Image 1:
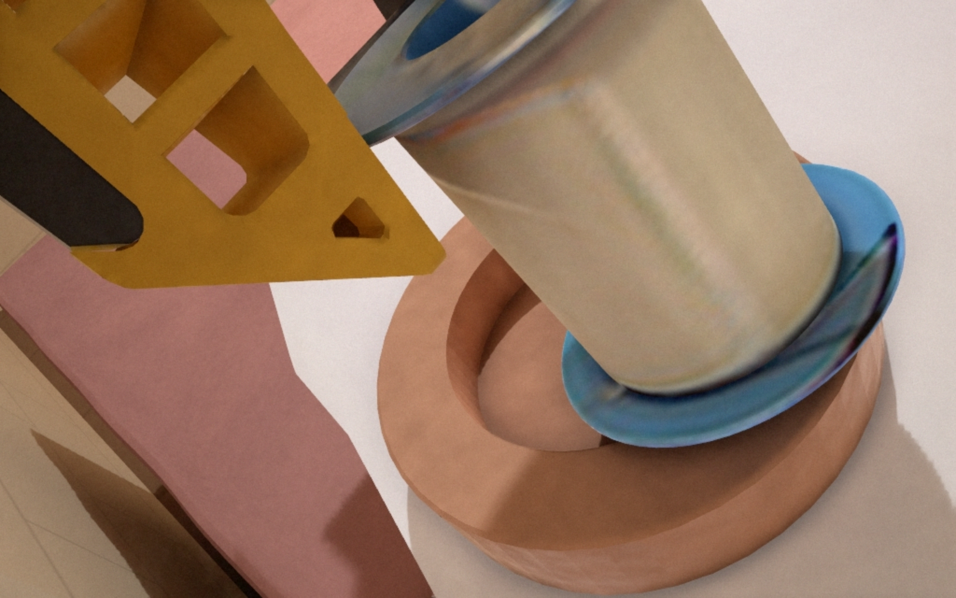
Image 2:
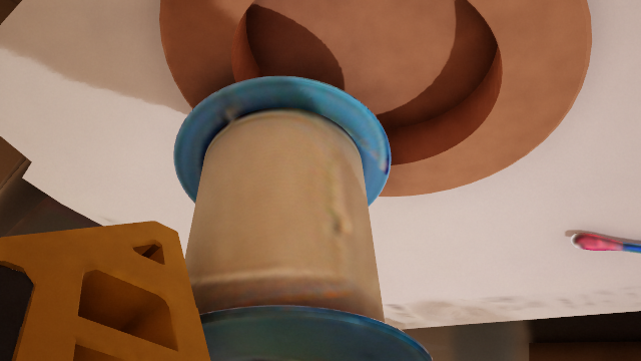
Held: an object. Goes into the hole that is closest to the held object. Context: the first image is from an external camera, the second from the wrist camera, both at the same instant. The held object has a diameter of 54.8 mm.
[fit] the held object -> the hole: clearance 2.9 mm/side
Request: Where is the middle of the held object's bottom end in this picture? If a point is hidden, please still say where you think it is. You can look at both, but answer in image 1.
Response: (714, 296)
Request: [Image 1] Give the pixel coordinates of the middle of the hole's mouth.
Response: (589, 302)
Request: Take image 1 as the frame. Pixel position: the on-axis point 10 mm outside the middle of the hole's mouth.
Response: (569, 268)
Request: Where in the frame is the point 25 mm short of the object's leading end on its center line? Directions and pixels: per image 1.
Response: (626, 180)
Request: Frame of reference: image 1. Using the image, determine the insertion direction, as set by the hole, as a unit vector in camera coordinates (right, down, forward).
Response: [0.46, 0.59, 0.66]
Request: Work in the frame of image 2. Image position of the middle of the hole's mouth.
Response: (361, 86)
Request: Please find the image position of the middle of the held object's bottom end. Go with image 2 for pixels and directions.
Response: (283, 166)
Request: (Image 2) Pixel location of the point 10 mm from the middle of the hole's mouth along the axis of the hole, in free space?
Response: (356, 118)
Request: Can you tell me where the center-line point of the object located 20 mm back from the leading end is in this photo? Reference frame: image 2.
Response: (282, 226)
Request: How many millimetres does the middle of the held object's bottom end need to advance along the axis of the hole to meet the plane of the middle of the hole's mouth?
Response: 10.0 mm
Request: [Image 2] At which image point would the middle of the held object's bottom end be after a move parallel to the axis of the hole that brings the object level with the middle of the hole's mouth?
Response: (291, 137)
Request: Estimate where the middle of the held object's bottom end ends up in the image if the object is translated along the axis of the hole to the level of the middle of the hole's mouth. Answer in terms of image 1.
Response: (730, 333)
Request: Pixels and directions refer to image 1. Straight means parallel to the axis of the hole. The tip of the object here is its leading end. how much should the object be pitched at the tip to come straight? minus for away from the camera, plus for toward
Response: -13°
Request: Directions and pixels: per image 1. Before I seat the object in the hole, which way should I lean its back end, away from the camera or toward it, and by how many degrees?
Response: Toward the camera, by 13 degrees.
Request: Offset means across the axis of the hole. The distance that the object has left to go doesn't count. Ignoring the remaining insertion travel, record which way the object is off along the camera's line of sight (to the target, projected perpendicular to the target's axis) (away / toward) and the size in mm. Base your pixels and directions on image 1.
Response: Toward, 20.7 mm
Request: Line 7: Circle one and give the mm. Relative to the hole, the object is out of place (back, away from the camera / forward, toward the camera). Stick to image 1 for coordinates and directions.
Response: Forward, toward the camera, 20.7 mm
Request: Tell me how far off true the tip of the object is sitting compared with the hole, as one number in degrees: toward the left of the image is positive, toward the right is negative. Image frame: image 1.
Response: -9°
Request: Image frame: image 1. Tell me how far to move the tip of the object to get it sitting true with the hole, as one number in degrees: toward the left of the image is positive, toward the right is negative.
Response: 9°
